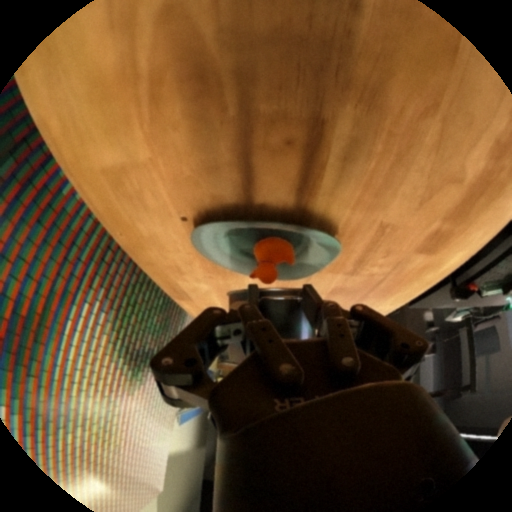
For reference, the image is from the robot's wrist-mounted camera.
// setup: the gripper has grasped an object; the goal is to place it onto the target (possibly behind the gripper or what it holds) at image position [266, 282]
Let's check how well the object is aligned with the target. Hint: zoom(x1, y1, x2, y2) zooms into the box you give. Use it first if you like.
zoom(190, 220, 350, 380)
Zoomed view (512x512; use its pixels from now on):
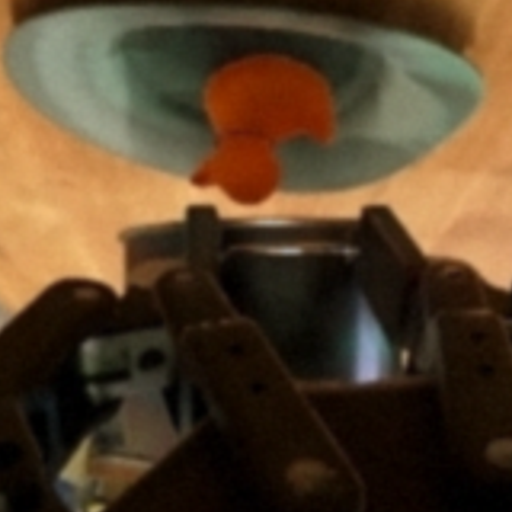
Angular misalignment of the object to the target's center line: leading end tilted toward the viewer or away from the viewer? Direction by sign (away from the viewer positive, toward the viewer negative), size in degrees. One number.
-14
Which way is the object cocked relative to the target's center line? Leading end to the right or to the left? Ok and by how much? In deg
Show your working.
Leading end at (262, 235)
30 mm back along its center line: (263, 325)
If it were straight, that would be at (254, 323)
The difference has a component of 9.8 px to the right
At about 3.11 px/mm, that's 9.8 / 3.11 = 3.2 mm
Its rear end leans asin(3.2 / 30) = 6° that way, so its leading end points to the left
So: Left, 6°
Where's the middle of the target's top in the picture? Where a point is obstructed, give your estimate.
(245, 199)
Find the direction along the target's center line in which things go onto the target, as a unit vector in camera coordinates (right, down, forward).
[0.11, -0.85, 0.51]
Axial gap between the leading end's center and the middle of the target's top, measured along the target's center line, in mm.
13.2 mm
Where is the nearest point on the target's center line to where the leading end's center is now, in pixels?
(241, 235)
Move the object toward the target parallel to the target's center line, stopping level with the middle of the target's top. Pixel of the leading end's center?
(265, 199)
